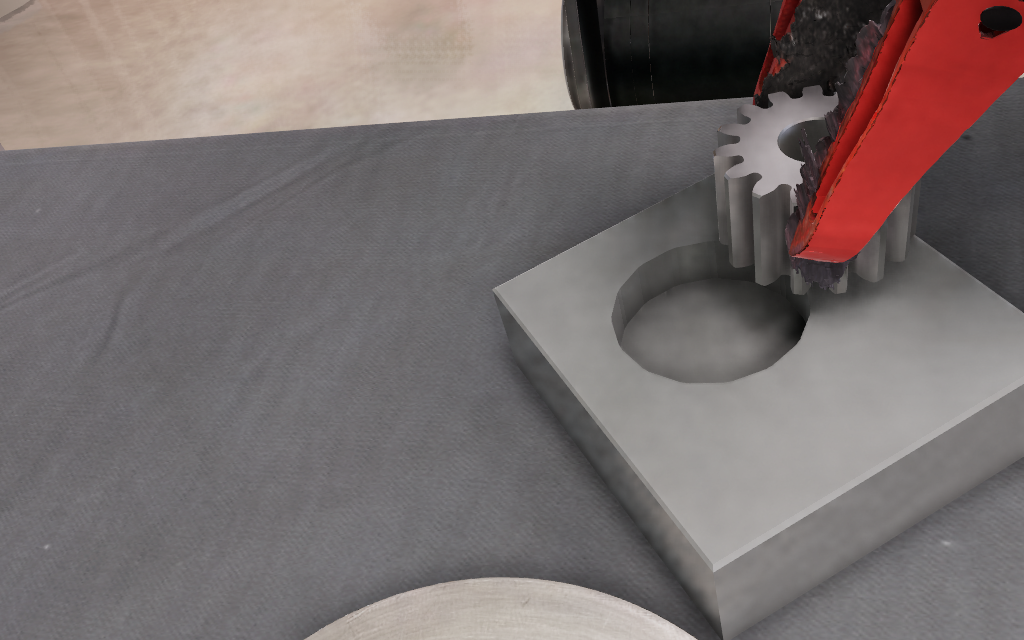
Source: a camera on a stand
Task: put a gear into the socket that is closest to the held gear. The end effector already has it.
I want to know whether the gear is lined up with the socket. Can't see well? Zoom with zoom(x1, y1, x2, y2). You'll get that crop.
zoom(394, 0, 1024, 630)
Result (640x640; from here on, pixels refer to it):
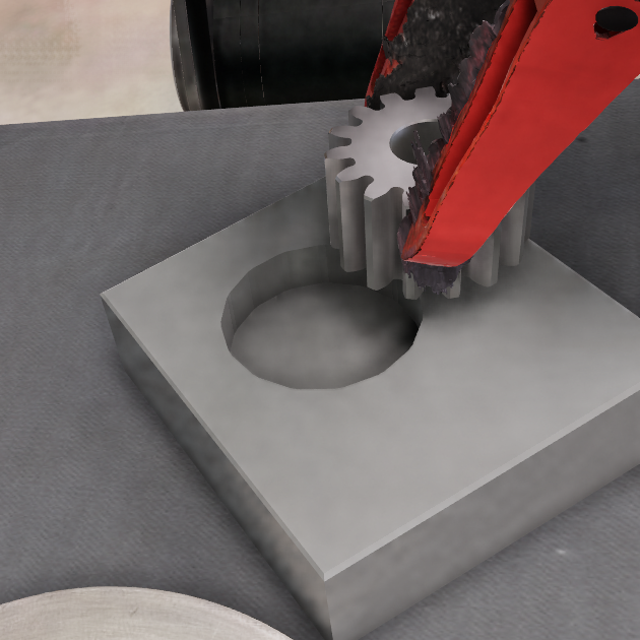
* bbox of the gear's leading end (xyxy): [330, 175, 529, 301]
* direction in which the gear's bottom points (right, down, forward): [0.19, 0.69, 0.70]
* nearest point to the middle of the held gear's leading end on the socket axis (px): [317, 296]
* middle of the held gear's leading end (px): [427, 234]
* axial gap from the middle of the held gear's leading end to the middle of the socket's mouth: 5.4 mm
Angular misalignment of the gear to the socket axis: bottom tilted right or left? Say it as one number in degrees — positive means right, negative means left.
-1.1
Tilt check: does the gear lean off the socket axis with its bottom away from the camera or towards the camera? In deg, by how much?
towards, 1.0°
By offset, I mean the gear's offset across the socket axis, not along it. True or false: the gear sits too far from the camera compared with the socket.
True
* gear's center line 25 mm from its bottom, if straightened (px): [426, 144]
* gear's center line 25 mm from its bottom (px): [428, 143]
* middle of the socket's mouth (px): [319, 313]
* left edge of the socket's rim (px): [220, 318]
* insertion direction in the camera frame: [0.22, 0.68, 0.70]
